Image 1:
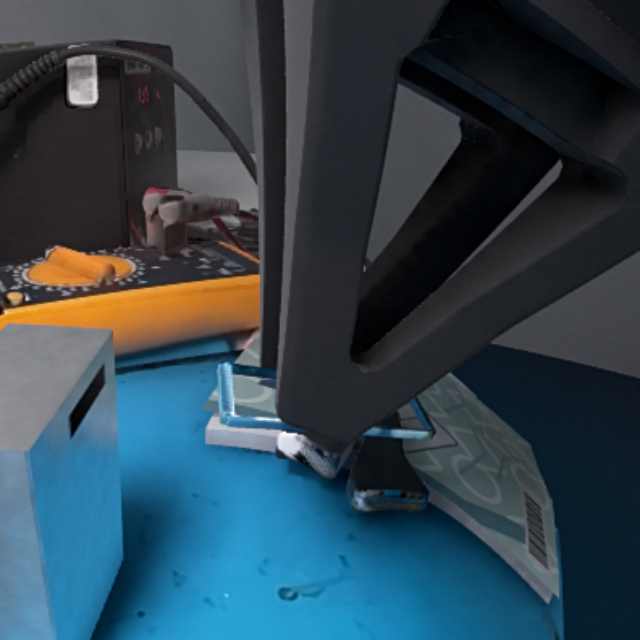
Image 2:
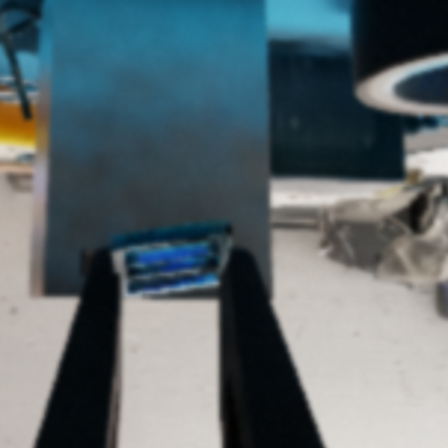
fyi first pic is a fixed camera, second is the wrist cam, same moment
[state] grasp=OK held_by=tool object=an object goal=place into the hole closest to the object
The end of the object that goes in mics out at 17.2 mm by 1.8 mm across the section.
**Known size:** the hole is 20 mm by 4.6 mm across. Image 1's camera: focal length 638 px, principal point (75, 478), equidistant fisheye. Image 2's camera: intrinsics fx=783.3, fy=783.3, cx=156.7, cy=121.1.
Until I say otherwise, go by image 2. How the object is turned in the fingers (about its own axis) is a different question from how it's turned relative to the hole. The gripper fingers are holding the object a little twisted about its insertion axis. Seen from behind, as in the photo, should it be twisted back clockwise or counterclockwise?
Clockwise

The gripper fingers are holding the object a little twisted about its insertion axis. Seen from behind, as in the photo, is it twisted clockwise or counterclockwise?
Counterclockwise

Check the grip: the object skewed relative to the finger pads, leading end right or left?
Left

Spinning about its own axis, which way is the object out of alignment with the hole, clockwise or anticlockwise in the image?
It's out anticlockwise.

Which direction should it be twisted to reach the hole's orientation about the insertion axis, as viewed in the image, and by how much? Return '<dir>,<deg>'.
clockwise,7

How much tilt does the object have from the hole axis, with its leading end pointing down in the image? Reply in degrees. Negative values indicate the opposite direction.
8

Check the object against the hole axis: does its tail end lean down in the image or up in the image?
Up

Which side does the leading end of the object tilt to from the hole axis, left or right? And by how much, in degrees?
10 degrees right

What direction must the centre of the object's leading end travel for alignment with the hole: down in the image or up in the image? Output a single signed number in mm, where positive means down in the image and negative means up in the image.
-4

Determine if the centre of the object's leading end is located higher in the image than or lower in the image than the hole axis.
Lower
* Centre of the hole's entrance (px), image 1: (88, 398)
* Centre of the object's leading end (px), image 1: (218, 391)
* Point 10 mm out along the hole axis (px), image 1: (141, 404)
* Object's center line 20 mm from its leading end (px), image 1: (328, 408)
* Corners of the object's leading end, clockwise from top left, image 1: (218, 360), (220, 417), (218, 426), (217, 368)
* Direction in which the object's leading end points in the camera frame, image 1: [-0.99, -0.13, 0.08]
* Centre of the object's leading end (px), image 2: (170, 285)
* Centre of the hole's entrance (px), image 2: (137, 264)
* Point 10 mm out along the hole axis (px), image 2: (150, 262)
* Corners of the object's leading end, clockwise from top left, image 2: (117, 286), (221, 273), (223, 284), (118, 298)
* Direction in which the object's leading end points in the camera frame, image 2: [-0.07, 0.35, 0.94]
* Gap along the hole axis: 24 mm
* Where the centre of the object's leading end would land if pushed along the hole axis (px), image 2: (136, 286)
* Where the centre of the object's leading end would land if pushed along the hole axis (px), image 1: (87, 378)

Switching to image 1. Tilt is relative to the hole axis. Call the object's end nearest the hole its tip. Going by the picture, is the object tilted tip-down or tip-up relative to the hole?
tip-up

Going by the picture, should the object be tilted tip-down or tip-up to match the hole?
tip-down

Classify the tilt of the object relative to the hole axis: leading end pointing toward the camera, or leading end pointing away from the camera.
Toward

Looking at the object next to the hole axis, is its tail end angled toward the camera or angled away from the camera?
Away

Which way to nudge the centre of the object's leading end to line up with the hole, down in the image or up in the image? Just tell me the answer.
Down

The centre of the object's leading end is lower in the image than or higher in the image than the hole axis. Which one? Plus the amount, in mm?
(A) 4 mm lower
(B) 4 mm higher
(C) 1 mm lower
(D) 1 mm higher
B
